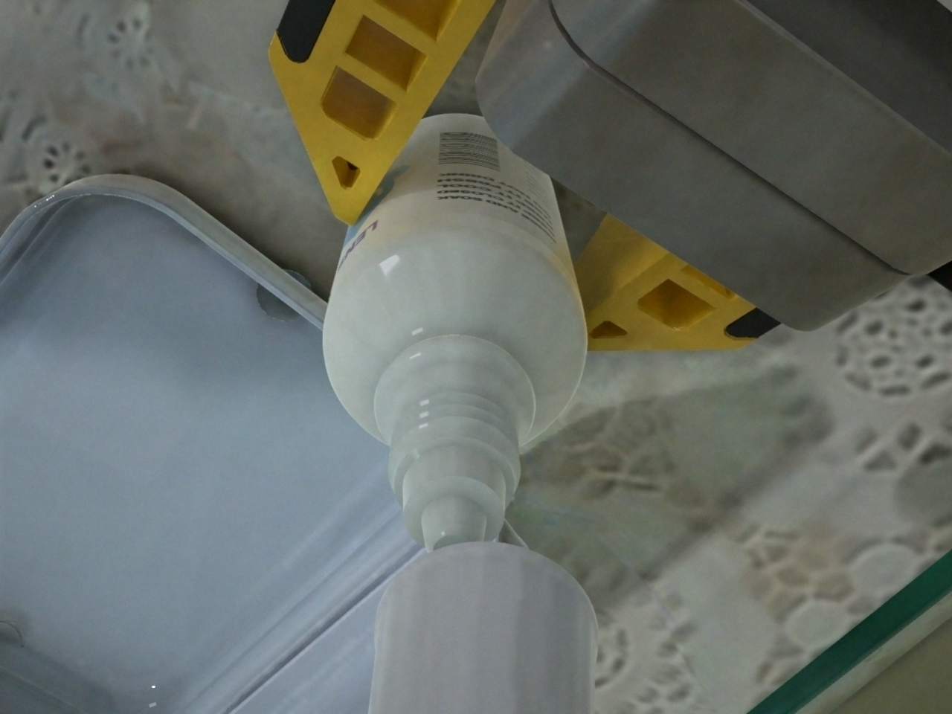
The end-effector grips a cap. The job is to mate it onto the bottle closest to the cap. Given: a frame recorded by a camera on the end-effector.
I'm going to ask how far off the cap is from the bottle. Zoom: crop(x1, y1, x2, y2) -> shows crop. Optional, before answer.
crop(350, 404, 660, 714)
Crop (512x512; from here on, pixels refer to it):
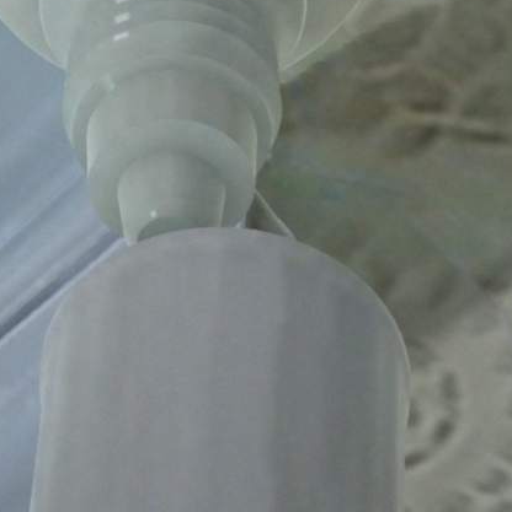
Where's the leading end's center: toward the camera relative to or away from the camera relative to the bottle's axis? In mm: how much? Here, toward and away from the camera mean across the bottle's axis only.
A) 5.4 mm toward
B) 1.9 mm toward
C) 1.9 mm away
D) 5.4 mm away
C
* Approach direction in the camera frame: [0.00, -0.49, 0.87]
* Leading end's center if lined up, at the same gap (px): [167, 355]
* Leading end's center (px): [224, 376]
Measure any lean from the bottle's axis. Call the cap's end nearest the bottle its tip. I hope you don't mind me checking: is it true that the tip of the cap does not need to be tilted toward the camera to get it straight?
No
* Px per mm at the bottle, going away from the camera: 10.6
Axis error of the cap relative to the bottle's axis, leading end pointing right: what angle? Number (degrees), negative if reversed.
3
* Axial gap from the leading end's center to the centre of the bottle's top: 11.4 mm
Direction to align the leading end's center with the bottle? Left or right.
Left
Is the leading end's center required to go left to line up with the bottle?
Yes
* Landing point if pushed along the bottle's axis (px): [223, 263]
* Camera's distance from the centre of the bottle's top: 11.8 cm
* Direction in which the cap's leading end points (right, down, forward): [0.05, -0.39, 0.92]
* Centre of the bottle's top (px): [170, 242]
